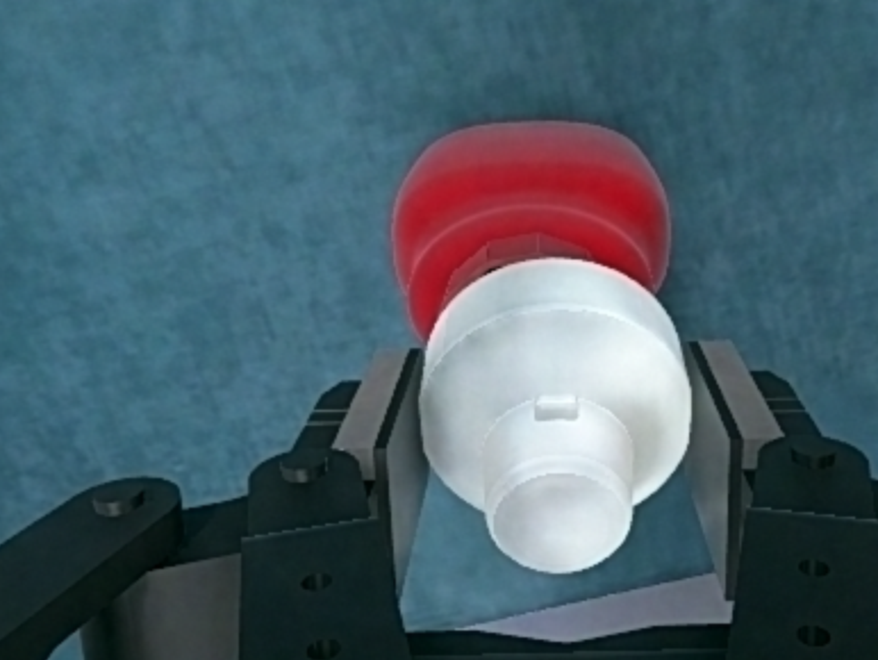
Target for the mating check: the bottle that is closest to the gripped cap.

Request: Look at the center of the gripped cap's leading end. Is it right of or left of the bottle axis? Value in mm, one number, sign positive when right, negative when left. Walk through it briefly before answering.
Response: Leading end at [553, 368], bottle at [531, 347]
Gap along the axis ≈ 17.3 mm
Pushed straight on, it lands at [551, 331]
Its miss has a component of 21.0 px right
Scale that way ≈ 5.58 px/mm
Offset = 21.0 / 5.58 = 3.8 mm
Final answer: +3.8
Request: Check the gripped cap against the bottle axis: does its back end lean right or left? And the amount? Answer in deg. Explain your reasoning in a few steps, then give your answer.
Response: Leading end at [553, 368]
30 mm back along its center line: [558, 495]
If it were straight, that would be at [557, 455]
The difference has a component of 0.2 px right
At about 7.41 px/mm, that's 0.2 / 7.41 = 0.0 mm
Its back end leans asin(0.0 / 30) = 0° that way
Final answer: 0°
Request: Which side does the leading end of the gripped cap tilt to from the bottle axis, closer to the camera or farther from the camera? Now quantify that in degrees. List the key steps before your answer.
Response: If it were straight, the gripped cap would be seen about 23° from end-on
It's seen about 35° from end-on
Its back end leans 35 - 23 = 12° farther from the camera, so its leading end points closer to the camera
Final answer: closer, 12°
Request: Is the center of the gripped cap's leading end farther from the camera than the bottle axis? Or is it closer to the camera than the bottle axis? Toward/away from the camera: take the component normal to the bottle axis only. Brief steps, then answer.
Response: Leading end at [553, 368], bottle at [531, 347]
Gap along the axis ≈ 17.3 mm
Pushed straight on, it lands at [551, 331]
Its miss has a component of 16.5 px closer to the camera
Scale that way ≈ 5.23 px/mm
Offset = 16.5 / 5.23 = 3.2 mm
Final answer: closer
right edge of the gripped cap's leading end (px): [681, 365]
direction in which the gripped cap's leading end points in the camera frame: [-0.02, -0.48, 0.88]
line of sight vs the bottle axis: 21°
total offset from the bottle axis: 4.9 mm
